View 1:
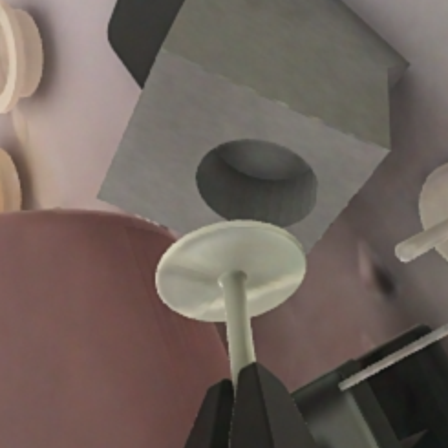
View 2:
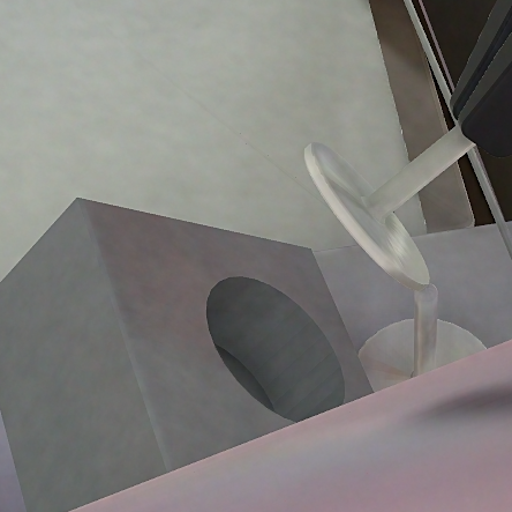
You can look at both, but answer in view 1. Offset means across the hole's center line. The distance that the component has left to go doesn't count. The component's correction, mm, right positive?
1.9 mm
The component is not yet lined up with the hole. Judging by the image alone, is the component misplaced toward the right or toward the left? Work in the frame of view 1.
Toward the left
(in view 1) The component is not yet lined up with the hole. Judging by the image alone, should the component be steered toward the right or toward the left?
Toward the right
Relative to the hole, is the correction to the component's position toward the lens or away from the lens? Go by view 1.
Away from the lens
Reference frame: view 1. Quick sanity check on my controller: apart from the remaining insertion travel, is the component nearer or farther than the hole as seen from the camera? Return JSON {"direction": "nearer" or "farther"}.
{"direction": "nearer"}
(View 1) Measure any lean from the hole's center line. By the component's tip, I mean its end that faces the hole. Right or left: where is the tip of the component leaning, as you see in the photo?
left
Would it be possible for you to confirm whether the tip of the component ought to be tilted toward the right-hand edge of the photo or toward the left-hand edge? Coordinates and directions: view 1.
It ought to be tilted toward the right-hand edge.
